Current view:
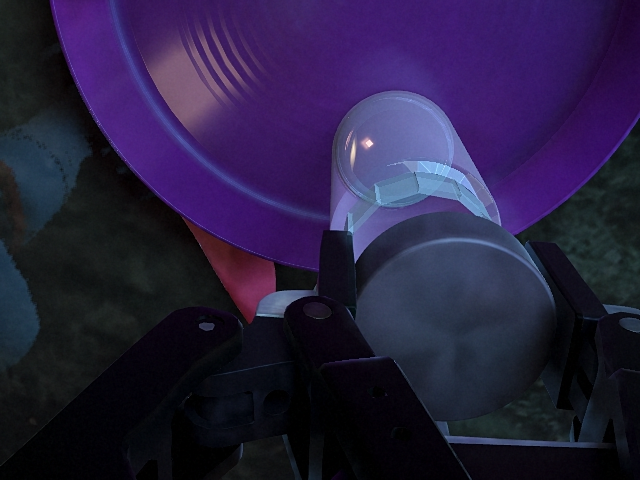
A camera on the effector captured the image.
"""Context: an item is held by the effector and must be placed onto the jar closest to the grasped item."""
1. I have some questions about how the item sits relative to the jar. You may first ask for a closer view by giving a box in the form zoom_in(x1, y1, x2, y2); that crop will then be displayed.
zoom_in(270, 110, 620, 460)
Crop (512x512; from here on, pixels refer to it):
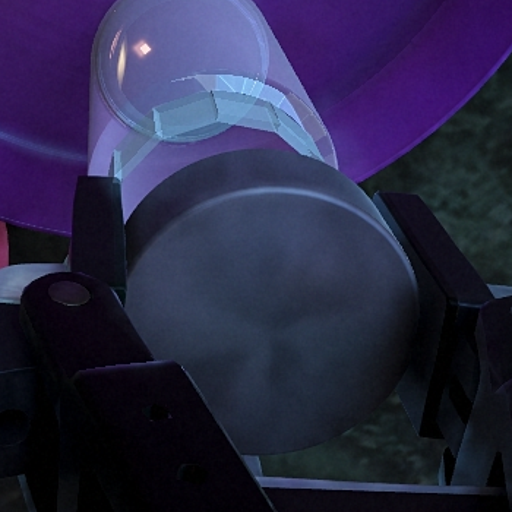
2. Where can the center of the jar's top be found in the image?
[220, 225]
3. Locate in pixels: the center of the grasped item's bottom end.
[250, 280]
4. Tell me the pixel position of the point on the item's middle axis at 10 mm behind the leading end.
[260, 312]
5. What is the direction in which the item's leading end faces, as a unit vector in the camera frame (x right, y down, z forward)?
[0.01, -0.38, 0.92]
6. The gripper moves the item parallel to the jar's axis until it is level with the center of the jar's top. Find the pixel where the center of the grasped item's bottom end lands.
[243, 254]
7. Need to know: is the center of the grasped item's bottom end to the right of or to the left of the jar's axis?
right
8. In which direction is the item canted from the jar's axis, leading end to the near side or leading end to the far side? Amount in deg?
1° to the far side
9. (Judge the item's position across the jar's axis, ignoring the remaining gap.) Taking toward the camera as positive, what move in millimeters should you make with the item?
6 mm
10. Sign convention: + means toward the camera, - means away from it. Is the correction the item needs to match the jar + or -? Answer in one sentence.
The correction is +.
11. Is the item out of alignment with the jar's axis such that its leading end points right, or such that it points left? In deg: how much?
1° left
